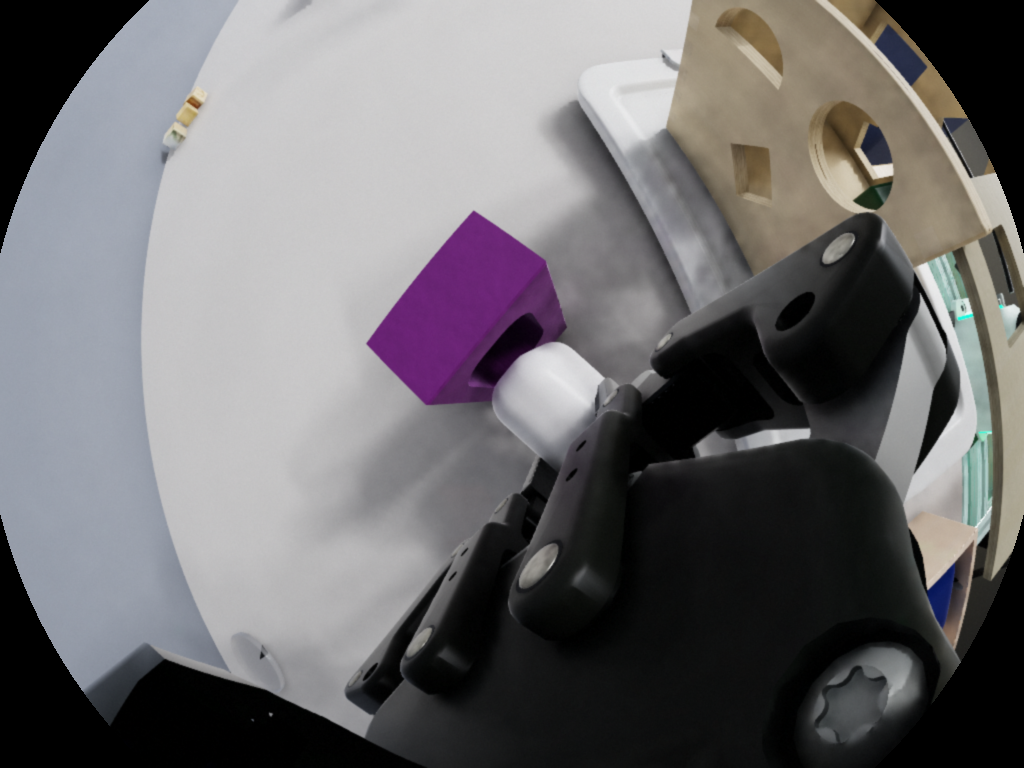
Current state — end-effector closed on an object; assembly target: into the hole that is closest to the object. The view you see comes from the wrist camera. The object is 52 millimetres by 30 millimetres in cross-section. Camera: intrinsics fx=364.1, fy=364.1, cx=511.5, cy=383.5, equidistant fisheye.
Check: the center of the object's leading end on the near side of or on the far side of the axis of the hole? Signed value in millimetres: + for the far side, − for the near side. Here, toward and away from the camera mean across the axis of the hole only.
2.4
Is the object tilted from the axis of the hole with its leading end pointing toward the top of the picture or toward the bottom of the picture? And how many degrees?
1° up
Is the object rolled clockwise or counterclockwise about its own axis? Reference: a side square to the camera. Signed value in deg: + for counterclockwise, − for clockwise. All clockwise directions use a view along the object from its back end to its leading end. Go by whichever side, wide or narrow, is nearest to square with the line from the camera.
17
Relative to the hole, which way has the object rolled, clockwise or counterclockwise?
counterclockwise
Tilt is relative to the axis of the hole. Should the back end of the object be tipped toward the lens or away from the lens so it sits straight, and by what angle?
Toward the lens, 5°
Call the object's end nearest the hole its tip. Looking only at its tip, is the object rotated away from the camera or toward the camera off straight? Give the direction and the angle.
Toward the camera, 5°
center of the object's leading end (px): [519, 363]
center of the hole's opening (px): [510, 355]
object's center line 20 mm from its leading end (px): [558, 398]
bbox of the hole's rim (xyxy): [468, 312, 543, 387]
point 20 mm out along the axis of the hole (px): [550, 389]
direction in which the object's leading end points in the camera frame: [-0.74, -0.67, 0.08]
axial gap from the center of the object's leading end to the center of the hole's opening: 4.0 mm
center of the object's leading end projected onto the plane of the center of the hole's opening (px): [511, 356]
